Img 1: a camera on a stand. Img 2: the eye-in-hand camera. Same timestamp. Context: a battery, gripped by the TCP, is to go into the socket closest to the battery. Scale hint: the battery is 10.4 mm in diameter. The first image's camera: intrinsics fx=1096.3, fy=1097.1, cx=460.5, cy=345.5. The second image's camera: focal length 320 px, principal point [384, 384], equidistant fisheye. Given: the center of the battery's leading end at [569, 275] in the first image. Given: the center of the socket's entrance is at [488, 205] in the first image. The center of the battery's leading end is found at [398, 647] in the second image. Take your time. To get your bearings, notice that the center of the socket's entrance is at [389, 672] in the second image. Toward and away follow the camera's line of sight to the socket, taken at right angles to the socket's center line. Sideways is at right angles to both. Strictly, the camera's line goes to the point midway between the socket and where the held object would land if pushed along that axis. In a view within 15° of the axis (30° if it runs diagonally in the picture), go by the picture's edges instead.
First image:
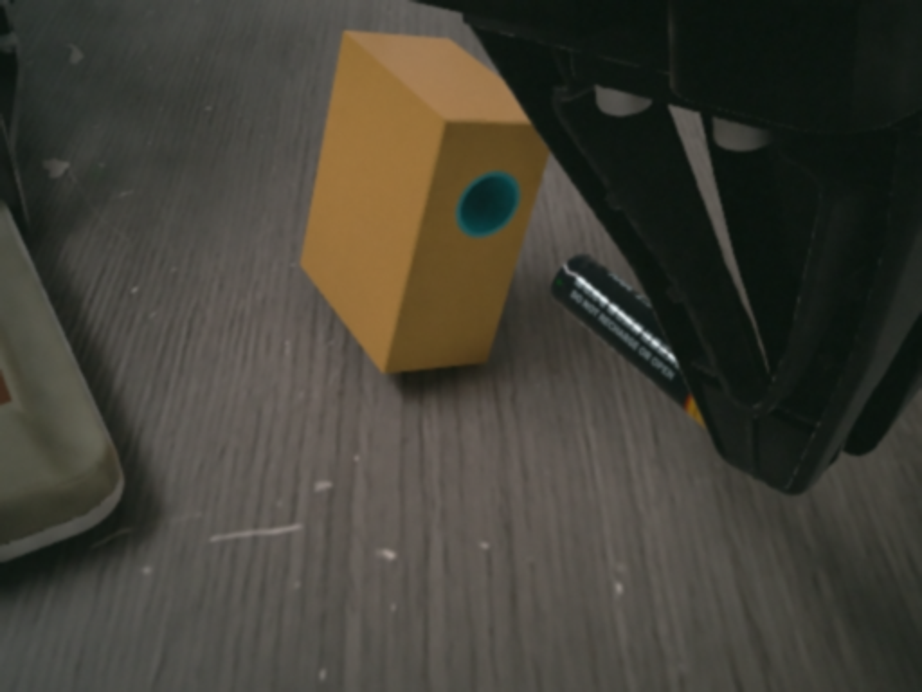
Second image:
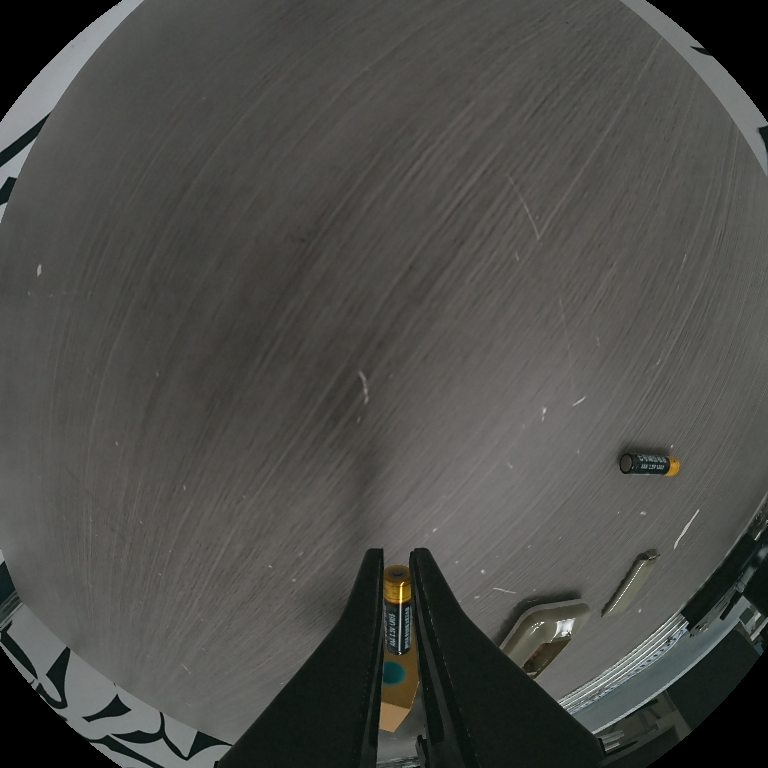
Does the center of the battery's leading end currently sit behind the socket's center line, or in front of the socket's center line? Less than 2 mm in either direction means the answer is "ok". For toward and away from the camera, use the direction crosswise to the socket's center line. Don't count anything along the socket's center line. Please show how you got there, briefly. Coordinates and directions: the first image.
The first image: leading end at [569, 275], socket at [488, 205]
The second image: leading end at [398, 647], socket at [389, 672]
Let g be the gap along the axis, d the offset away from the first image's camera, and s the offset downward in the first image
s ≈ -0.7 mm
In the first image it looks 19.0 mm out along the axis: 0.68 g + 0.73 d = 19.0
In the second image it looks -0.7 mm across the axis (right is positive): -0.83 d + 0.55 s = -0.7
Solving: g = 27.5 mm, d = 0.4 mm
So: ok
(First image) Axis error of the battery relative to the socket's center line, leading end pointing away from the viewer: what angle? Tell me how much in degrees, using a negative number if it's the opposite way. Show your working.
Leading end at [569, 275]
20 mm back along its center line: [650, 341]
If it were straight, that would be at [636, 337]
The difference has a component of 15.0 px away from the viewer
At about 3.62 px/mm, that's 15.0 / 3.62 = 4.1 mm
Its back end leans asin(4.1 / 20) = 12° that way, so its leading end points toward the viewer
So: -12
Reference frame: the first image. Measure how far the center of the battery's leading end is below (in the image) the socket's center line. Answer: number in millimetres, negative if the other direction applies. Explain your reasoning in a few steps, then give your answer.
Leading end at [569, 275], socket at [488, 205]
Gap along the axis ≈ 27.5 mm
Pushed straight in, it lands at [492, 203]
Its miss has a component of 3.8 px toward the top of the picture
Scale that way ≈ 5.19 px/mm
Offset = 3.8 / 5.19 = 0.7 mm
So: -0.7
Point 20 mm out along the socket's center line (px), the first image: [543, 256]
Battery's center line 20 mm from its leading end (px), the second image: [398, 617]
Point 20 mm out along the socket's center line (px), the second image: [397, 654]
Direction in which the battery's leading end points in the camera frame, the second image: [0.03, 0.99, 0.10]
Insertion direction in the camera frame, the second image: [-0.14, 0.96, 0.22]
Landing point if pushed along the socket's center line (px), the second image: [388, 672]
